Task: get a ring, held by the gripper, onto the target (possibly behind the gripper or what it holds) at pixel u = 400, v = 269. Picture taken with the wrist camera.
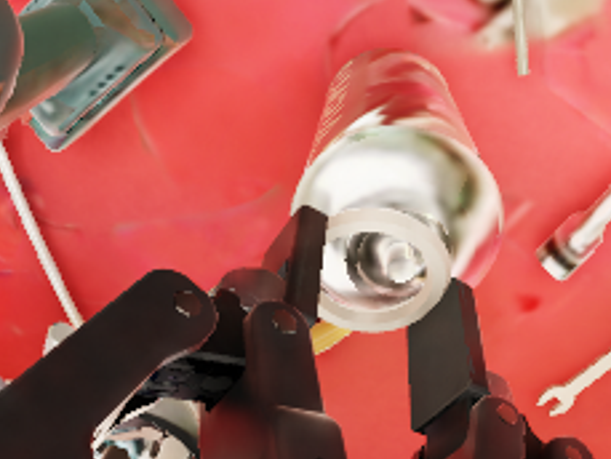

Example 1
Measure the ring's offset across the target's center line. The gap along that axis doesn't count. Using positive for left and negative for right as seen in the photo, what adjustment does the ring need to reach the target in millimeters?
-7.9 mm
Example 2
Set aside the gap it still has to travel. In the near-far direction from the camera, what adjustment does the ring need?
Move it farther from the camera.
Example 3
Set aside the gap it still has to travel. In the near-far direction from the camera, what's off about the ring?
It's too near the camera.
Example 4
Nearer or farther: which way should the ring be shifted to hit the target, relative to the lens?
Farther
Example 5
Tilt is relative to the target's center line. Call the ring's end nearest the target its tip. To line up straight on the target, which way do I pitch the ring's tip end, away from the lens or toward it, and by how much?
Away from the lens, 13°
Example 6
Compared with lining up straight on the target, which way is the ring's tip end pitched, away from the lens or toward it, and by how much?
Toward the lens, 13°
